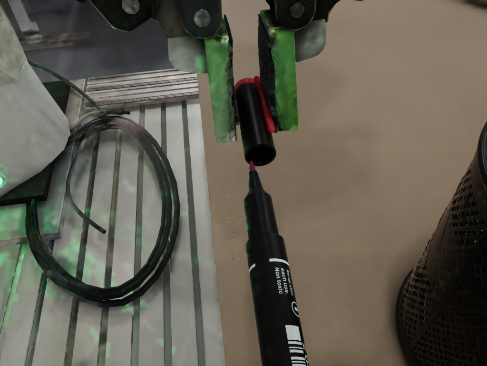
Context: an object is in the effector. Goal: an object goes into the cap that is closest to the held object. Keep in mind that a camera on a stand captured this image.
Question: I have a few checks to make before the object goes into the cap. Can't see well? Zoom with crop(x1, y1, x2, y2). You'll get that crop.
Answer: crop(160, 100, 280, 220)
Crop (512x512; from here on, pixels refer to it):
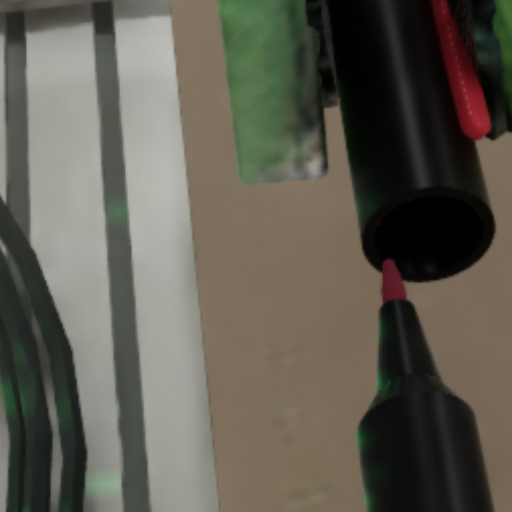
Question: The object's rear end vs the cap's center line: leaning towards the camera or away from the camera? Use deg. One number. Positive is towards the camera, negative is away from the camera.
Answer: -1
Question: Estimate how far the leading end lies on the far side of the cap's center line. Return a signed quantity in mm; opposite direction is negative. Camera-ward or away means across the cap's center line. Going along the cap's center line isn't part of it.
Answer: -4
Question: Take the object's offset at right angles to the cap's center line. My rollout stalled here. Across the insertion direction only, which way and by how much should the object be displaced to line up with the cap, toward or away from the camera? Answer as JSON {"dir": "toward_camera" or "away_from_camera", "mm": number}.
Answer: {"dir": "away_from_camera", "mm": 4}
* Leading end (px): (388, 260)
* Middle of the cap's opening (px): (428, 236)
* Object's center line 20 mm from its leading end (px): (424, 474)
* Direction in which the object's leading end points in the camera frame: [-0.11, -0.77, 0.63]
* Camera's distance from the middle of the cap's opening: 14.5 cm
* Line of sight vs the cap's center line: 47°
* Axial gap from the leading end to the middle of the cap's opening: 6 mm
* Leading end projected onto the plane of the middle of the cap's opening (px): (378, 206)
